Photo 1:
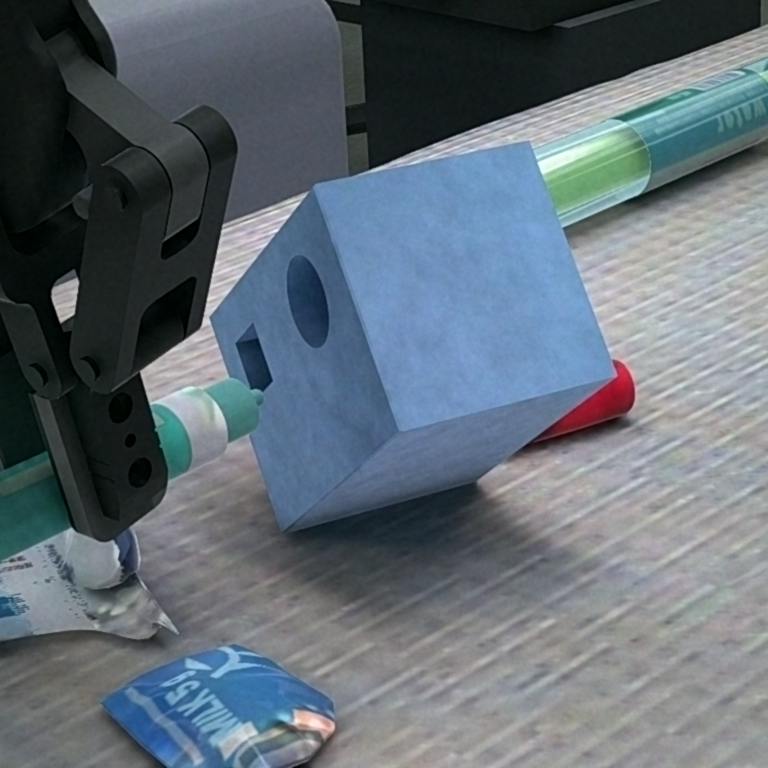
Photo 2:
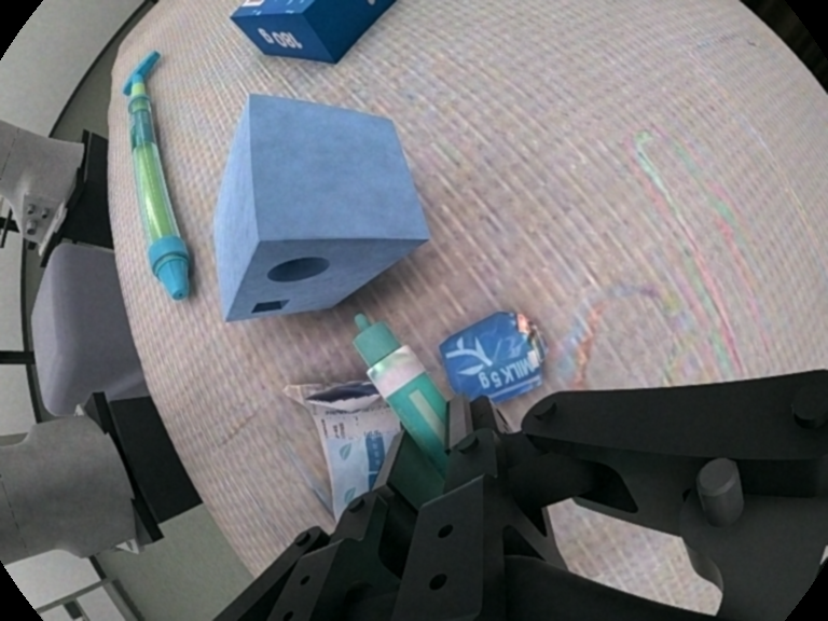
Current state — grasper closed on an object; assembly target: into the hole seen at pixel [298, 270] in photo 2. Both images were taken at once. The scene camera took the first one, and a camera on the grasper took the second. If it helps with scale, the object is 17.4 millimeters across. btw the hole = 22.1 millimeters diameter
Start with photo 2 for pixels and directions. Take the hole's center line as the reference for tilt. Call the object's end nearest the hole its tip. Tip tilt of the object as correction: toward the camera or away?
As correction, the tip should be tilted 8° toward the camera.
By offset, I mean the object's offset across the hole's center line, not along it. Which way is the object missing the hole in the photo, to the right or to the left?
It's missing it to the right.
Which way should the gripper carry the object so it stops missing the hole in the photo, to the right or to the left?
It should carry it to the left.
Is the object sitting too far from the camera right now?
Yes
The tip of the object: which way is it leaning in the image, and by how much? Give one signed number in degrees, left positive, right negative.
18°
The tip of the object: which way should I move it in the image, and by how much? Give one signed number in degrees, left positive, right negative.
-18°
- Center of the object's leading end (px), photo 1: [261, 395]
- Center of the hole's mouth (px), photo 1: [307, 301]
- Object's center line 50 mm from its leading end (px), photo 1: [96, 472]
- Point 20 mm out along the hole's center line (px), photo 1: [228, 319]
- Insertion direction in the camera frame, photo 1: [0.88, -0.22, 0.41]
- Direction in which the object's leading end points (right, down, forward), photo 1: [0.67, -0.32, 0.67]
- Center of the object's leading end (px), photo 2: [357, 314]
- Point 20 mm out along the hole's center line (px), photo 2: [310, 327]
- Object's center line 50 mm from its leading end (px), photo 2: [438, 431]
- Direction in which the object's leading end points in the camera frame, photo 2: [-0.57, -0.80, 0.18]
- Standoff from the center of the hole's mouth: 18 mm
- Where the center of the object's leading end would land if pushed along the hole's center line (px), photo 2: [345, 267]
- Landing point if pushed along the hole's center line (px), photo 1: [332, 377]
